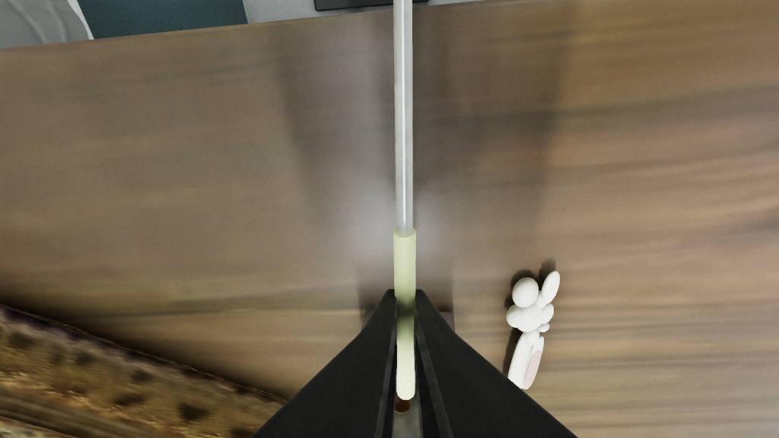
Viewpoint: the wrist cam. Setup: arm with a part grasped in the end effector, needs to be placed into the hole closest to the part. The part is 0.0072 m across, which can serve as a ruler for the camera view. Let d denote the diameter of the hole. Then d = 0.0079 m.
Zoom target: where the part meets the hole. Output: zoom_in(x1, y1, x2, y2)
zoom_in(360, 320, 460, 420)
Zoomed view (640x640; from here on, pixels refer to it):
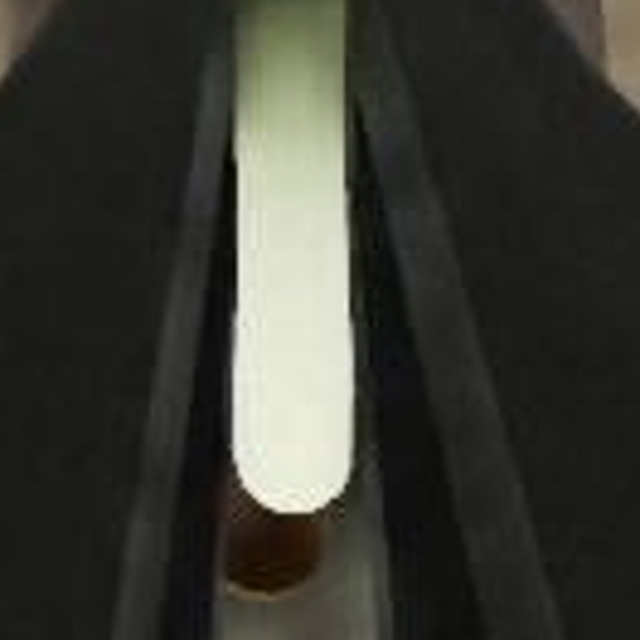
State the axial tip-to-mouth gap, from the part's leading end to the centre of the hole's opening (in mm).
6.4
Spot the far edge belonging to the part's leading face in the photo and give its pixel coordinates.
(292, 421)
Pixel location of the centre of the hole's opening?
(265, 532)
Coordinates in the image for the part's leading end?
(293, 473)
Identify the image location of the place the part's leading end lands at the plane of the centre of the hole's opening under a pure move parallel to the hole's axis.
(293, 536)
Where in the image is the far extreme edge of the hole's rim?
(264, 473)
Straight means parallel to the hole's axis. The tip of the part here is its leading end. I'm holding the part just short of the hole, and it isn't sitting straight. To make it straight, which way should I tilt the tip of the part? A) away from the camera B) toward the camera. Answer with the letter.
B
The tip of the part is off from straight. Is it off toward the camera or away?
away
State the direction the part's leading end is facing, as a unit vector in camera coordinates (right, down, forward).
[0.03, 0.84, 0.54]
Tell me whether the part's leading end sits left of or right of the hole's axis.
Right
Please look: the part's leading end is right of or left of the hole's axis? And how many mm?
1.8 mm right
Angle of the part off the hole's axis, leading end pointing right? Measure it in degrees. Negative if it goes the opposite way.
0
